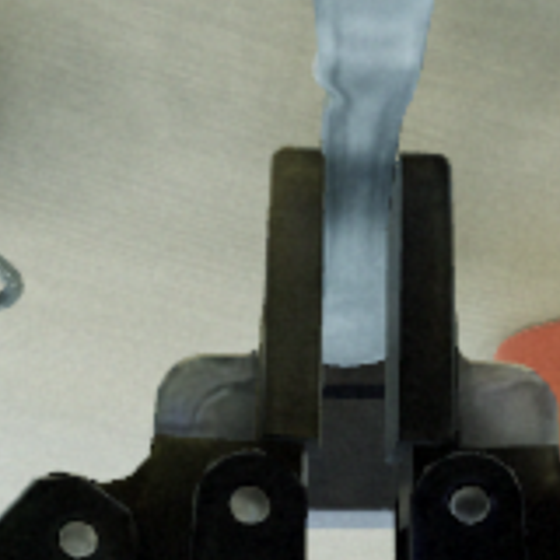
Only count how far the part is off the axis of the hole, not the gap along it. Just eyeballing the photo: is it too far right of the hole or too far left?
It's too far left.
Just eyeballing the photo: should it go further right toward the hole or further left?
It should go further right.
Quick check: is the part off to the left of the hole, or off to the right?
It's off to the left.
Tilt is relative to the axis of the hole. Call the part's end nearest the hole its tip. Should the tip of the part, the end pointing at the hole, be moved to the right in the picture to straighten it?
No
